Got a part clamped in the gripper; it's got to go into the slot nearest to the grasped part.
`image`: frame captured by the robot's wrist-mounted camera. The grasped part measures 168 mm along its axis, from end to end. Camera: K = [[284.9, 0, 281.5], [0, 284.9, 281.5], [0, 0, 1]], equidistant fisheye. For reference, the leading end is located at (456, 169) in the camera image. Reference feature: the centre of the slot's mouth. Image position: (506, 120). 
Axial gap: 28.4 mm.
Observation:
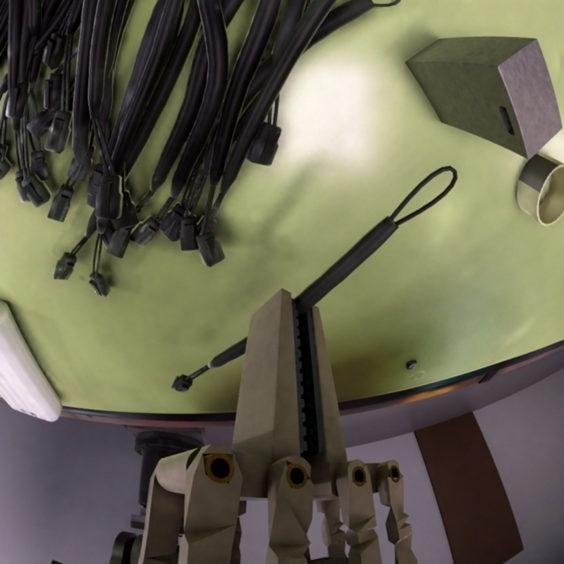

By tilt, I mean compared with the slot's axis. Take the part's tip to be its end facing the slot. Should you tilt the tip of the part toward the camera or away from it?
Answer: away
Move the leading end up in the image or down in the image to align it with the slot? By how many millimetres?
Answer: up, 1.6 mm
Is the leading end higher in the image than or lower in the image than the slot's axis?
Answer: lower
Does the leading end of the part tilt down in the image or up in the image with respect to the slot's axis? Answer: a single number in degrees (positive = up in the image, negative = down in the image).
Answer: 1
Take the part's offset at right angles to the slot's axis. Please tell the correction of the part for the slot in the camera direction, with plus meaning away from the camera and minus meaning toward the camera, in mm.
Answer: +3.7 mm
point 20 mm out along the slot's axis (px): (468, 152)
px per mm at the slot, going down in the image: 3.2
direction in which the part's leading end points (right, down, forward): [0.65, -0.55, -0.52]
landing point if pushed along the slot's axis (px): (514, 121)
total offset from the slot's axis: 4.0 mm
